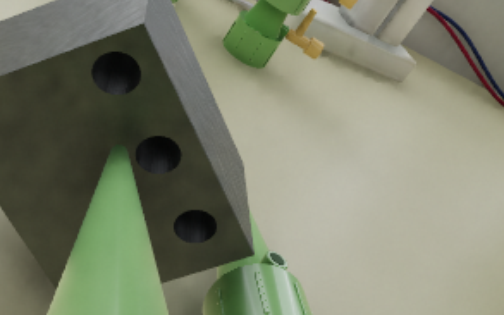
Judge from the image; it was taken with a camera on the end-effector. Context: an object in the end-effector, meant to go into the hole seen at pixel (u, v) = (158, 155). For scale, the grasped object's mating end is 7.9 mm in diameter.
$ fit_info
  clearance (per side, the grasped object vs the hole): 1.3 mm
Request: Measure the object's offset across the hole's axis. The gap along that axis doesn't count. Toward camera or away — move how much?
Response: 1.5 mm away from the camera.
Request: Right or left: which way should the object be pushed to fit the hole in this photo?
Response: It should be pushed to the right.
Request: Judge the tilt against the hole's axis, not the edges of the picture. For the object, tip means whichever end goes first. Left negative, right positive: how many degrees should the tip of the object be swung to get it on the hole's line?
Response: 3°
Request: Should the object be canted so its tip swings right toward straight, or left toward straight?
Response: Right
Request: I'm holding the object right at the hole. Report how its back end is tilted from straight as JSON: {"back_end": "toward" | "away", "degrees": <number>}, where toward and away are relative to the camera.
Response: {"back_end": "toward", "degrees": 14}
